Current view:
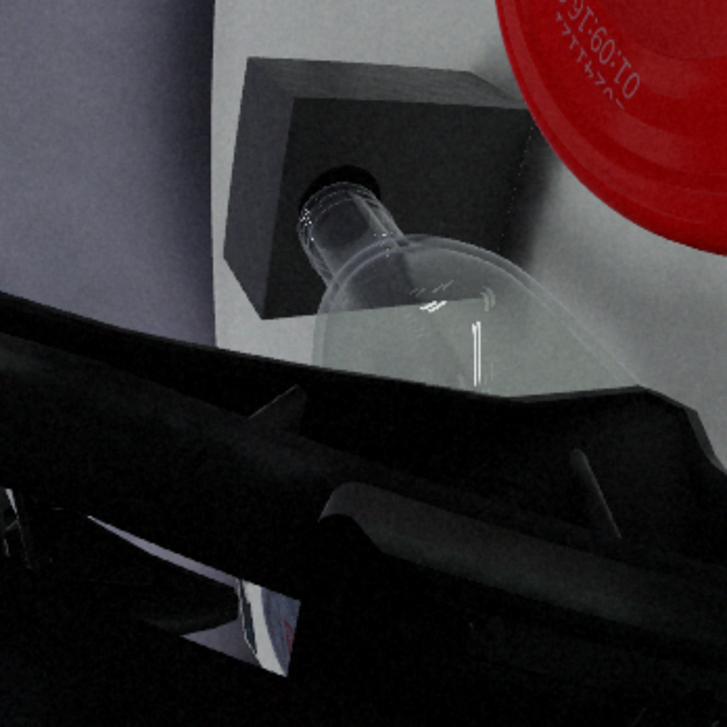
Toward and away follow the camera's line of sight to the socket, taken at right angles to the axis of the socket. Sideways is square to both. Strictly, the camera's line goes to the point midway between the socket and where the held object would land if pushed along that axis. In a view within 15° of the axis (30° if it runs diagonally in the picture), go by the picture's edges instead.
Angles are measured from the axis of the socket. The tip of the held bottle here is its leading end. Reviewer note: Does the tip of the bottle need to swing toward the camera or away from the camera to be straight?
The tip needs to swing 6° toward the camera.
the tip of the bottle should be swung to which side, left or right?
left
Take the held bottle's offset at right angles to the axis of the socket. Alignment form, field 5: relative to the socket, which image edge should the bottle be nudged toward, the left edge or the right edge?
Right edge
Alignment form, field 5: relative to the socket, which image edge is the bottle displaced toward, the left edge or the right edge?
Left edge
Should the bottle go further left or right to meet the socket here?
right
